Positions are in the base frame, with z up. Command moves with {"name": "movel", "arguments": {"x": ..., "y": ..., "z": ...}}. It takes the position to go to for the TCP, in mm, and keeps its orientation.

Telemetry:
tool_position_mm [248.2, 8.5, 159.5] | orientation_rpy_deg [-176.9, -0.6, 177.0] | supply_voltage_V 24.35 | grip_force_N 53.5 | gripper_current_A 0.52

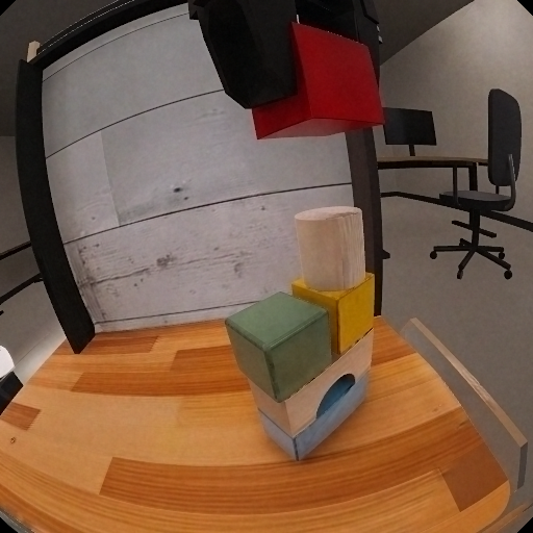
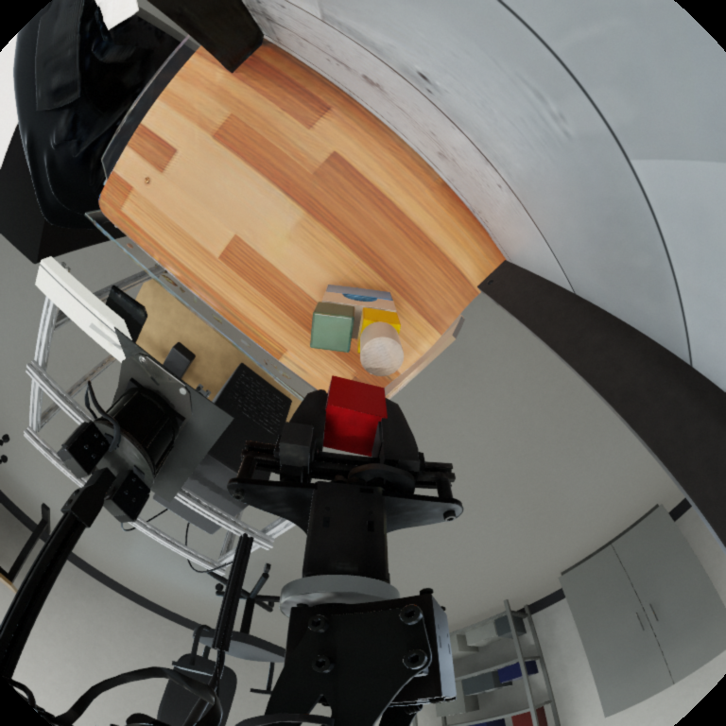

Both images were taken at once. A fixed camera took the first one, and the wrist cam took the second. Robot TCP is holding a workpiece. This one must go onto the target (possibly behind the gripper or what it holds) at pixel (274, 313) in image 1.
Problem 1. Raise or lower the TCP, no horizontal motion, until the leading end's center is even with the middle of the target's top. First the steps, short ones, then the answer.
Now at [248.2, 8.5, 159.5]
Move by [0.0, 0.0, -61.7]
x: 248.2 + 0.0 = 248.2
y: 8.5 + 0.0 = 8.5
z: 159.5 - 61.7 = 97.8
=> {"name": "movel", "arguments": {"x": 248.2, "y": 8.5, "z": 97.8}}

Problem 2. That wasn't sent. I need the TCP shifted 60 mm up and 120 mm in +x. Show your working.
Now at [248.2, 8.5, 159.5]
Move by [120.0, 0.0, 60.0]
x: 248.2 + 120.0 = 368.2
y: 8.5 + 0.0 = 8.5
z: 159.5 + 60.0 = 219.5
=> {"name": "movel", "arguments": {"x": 368.2, "y": 8.5, "z": 219.5}}

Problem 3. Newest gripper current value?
0.52 A
